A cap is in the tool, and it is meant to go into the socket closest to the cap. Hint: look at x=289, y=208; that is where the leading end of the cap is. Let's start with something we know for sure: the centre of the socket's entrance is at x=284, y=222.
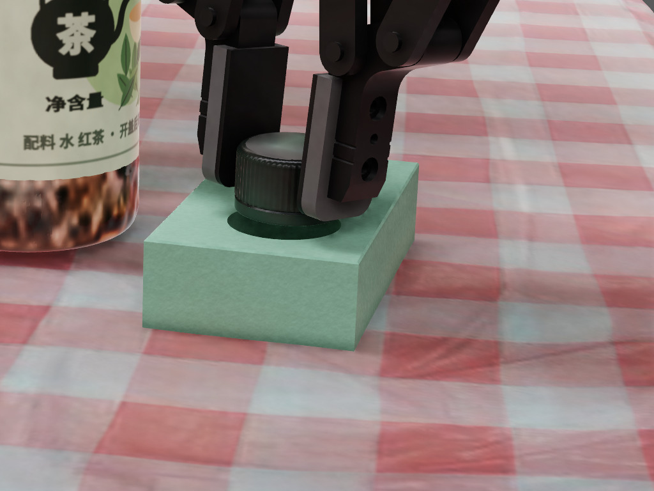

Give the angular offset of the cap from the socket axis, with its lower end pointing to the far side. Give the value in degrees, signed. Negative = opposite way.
+1
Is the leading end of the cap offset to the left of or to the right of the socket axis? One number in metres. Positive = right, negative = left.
+0.001
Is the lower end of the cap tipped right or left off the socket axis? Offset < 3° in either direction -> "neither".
neither
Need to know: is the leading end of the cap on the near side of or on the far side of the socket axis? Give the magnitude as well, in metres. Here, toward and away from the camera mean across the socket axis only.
Far side, 0.001 m
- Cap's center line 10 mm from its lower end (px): x=291, y=172
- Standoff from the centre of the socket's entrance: 0.004 m
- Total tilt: 2°
